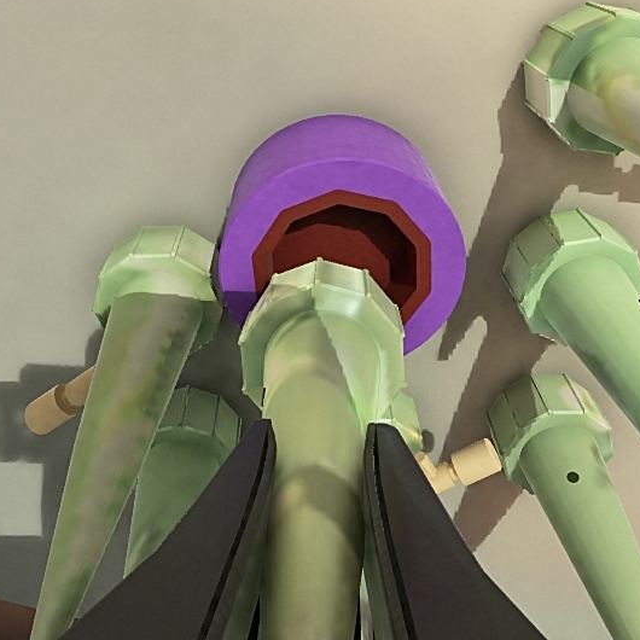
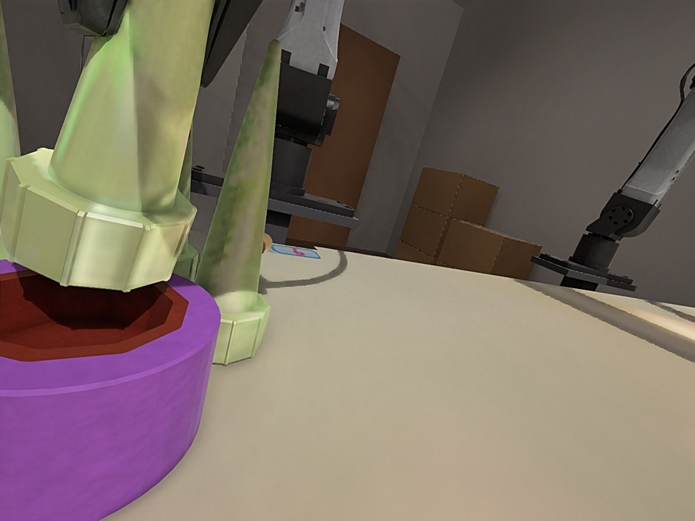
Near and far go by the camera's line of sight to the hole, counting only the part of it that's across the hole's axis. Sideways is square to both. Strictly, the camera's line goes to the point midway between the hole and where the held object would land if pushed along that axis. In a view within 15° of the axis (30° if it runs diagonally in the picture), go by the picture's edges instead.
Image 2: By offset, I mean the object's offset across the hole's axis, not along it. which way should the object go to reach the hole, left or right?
left
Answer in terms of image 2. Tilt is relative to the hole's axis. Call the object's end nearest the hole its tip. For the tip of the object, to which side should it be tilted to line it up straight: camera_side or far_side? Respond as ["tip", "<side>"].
["tip", "camera_side"]
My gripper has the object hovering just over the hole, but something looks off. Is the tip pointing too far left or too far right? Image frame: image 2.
Too far left.
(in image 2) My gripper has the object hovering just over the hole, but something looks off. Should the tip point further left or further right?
Further right.
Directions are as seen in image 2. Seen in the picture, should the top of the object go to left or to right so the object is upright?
left
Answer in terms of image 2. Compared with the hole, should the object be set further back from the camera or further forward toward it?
Further forward
